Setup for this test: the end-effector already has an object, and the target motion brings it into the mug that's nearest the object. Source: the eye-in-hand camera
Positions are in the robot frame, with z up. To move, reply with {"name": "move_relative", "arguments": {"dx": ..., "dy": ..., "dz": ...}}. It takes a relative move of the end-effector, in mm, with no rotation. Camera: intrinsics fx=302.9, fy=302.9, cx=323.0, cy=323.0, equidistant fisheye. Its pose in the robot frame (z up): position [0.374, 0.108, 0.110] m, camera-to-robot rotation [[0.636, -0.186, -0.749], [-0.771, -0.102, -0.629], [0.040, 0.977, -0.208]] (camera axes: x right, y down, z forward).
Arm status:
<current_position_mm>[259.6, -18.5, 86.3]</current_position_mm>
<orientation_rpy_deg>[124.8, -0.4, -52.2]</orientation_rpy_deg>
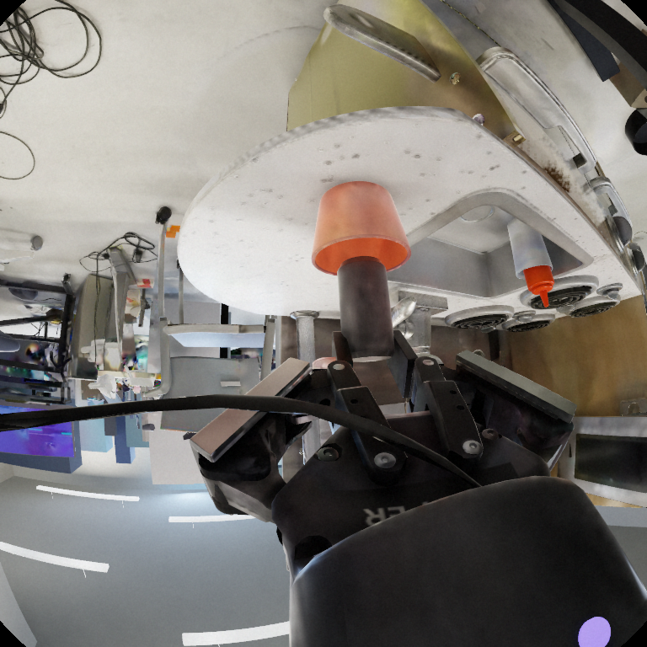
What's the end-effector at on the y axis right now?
-18.5 mm

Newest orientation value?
[124.8, -0.4, -52.2]

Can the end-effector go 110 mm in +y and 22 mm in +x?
{"name": "move_relative", "arguments": {"dx": 22.0, "dy": 110.0, "dz": 0.0}}
